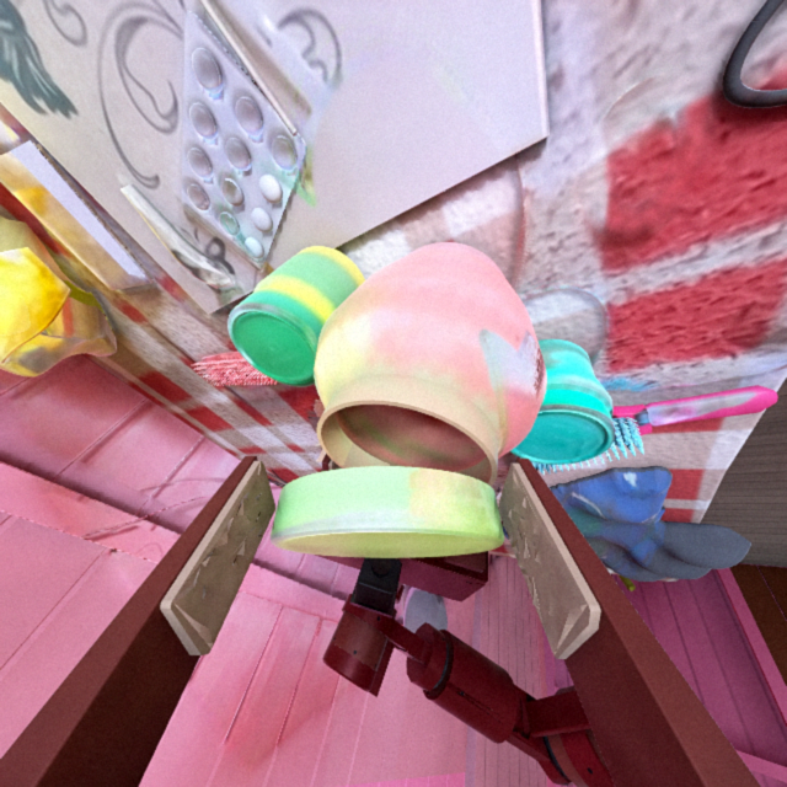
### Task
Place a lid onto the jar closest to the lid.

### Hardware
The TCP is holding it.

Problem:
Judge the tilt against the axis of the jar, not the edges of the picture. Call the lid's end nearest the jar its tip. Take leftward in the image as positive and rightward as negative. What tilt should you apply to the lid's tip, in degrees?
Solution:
-16°
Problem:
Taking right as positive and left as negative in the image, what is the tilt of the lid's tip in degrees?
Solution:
-16°
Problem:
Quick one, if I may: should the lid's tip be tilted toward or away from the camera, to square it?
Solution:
Away
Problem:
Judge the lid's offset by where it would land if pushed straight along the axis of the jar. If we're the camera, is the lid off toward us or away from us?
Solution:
away from us
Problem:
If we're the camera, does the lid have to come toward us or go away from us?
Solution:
toward us
